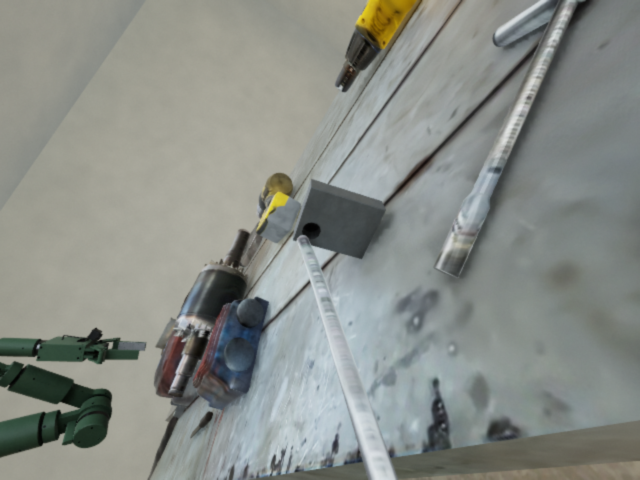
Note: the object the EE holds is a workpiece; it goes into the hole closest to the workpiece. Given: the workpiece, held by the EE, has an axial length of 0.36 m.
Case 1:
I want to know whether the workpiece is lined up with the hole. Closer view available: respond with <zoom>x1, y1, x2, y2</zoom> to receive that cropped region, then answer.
<zoom>260, 190, 360, 290</zoom>
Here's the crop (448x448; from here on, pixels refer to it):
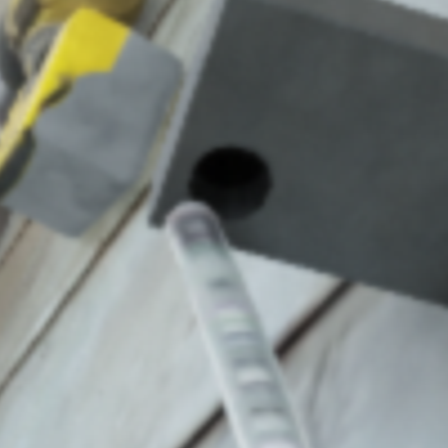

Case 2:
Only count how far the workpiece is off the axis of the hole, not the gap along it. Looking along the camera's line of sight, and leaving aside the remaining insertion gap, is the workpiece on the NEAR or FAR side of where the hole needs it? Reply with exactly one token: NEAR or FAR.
FAR

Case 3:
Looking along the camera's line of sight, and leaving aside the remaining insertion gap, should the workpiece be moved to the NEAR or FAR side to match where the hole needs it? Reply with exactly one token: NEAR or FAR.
NEAR

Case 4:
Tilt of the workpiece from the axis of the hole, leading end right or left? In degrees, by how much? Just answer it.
left, 9 deg

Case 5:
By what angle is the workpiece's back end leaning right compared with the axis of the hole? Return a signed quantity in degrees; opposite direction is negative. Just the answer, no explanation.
9

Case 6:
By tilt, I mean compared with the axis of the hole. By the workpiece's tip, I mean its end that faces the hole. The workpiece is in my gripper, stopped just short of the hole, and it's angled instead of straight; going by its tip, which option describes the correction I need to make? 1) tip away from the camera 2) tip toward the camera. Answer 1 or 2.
2

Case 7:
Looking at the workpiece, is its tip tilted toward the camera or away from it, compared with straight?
away

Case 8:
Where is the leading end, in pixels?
(191, 224)

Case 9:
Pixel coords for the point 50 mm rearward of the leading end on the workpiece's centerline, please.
(238, 383)

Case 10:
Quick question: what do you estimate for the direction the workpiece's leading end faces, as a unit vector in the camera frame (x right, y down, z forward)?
[-0.19, -0.47, 0.86]

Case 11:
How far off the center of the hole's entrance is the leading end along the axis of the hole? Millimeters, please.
4.2 mm

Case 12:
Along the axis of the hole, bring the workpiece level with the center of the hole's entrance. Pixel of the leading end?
(191, 212)
